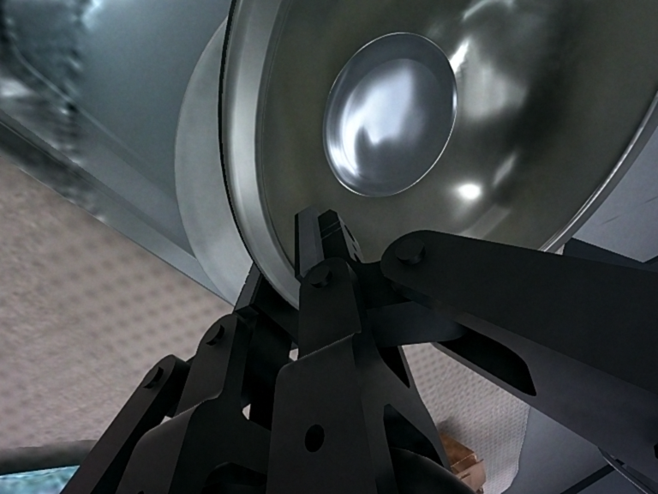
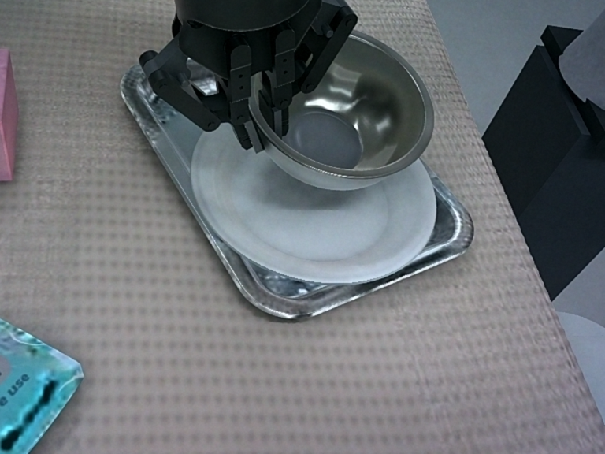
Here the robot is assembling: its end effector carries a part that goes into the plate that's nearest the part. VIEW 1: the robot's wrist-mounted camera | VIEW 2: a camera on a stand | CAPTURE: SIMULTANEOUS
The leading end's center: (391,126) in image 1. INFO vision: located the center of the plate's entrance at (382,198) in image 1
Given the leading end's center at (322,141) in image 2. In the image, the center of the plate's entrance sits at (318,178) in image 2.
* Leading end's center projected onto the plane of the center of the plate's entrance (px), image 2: (320,147)
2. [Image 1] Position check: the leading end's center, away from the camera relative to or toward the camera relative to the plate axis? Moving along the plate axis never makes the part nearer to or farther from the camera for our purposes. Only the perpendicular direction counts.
Toward
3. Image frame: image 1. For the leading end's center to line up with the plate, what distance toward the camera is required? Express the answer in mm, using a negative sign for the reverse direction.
-11.8
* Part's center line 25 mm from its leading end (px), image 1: (427,140)
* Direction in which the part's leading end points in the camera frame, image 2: [-0.22, 0.49, 0.84]
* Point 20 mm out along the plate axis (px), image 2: (324,159)
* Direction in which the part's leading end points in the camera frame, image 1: [-0.32, -0.54, 0.78]
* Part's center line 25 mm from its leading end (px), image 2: (331,121)
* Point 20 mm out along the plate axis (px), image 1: (403,210)
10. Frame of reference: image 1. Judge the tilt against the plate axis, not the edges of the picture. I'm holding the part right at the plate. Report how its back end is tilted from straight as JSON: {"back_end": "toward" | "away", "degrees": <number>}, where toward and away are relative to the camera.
{"back_end": "away", "degrees": 4}
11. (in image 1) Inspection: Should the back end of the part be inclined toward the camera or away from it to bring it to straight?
The back end should be inclined 4° toward the camera.
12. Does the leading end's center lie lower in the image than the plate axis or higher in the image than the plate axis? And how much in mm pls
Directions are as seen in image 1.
31.2 mm higher
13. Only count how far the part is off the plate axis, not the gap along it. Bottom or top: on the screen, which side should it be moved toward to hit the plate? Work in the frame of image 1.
bottom
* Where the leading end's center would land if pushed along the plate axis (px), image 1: (384,126)
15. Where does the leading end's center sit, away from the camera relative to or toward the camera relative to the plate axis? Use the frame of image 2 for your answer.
Away
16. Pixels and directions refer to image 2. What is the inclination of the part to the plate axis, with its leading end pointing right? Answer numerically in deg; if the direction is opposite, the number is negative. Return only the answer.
-3
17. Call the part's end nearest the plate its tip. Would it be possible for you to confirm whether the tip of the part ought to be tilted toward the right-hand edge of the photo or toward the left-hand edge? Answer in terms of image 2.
It ought to be tilted toward the right-hand edge.
